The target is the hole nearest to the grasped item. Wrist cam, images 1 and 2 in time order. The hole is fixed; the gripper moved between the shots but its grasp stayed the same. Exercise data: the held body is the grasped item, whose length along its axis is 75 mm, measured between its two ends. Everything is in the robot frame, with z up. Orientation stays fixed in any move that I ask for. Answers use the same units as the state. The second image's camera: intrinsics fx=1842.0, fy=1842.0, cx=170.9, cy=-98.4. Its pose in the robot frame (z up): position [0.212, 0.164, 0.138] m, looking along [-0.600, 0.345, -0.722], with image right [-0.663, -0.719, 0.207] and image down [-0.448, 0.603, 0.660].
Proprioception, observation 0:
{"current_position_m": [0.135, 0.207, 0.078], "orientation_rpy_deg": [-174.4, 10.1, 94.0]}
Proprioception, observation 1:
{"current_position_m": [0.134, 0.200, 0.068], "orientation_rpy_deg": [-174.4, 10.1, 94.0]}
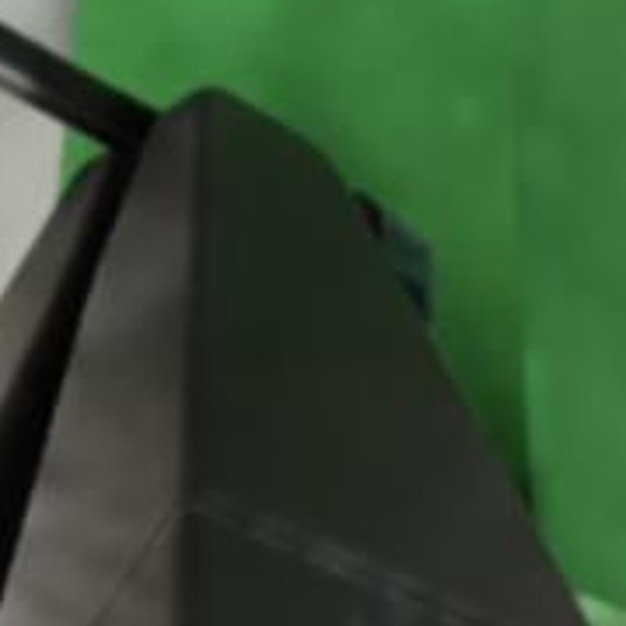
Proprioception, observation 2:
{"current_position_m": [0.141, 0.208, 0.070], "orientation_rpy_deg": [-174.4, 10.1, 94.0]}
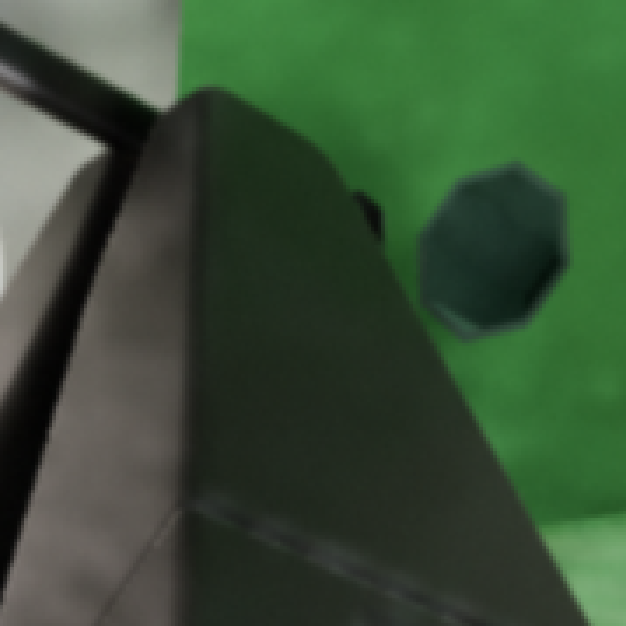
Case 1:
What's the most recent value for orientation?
[-174.4, 10.1, 94.0]
